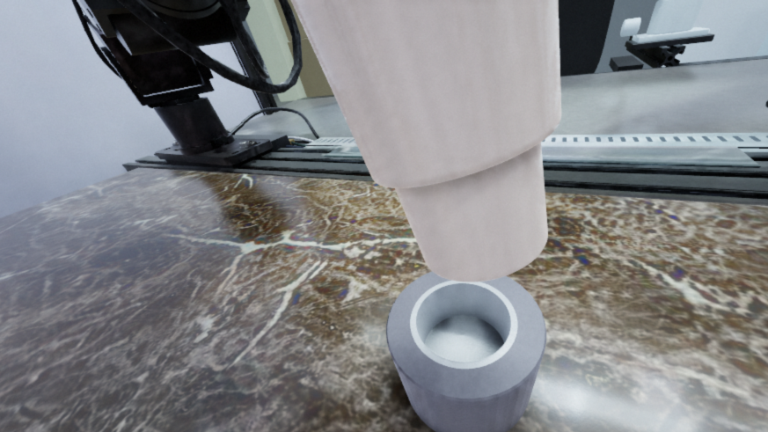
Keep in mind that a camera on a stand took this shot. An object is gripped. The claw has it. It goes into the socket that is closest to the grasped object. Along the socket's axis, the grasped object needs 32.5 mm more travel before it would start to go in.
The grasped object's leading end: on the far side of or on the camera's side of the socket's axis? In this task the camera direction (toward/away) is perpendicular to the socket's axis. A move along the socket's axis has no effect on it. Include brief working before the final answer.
Lower end at [482, 244], socket at [462, 317]
Gap along the axis ≈ 32.5 mm
Pushed straight in, it lands at [480, 332]
Its miss has a component of 14.6 px towards the camera
Scale that way ≈ 2.84 px/mm
Offset = 14.6 / 2.84 = 5.1 mm
Answer: camera's side
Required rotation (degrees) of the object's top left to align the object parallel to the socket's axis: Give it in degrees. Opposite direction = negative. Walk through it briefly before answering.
Lower end at [482, 244]
30 mm back along its center line: [443, 84]
If it were straight, that would be at [485, 75]
The difference has a component of 42.8 px left
At about 7.0 px/mm, that's 42.8 / 7.0 = 6.1 mm
Its top leans asin(6.1 / 30) = 12° that way, so its lower end points right
Answer: -12
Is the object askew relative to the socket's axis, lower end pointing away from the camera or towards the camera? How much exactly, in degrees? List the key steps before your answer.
If it were straight, the object would be seen about 52° from end-on
It's seen about 57° from end-on
Its top leans 57 - 52 = 5° away from the camera, so its lower end points towards the camera
Answer: towards, 5°
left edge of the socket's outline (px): [416, 316]
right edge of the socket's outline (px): [510, 318]
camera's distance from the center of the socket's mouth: 8.4 cm
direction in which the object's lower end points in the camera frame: [0.32, 0.80, 0.51]
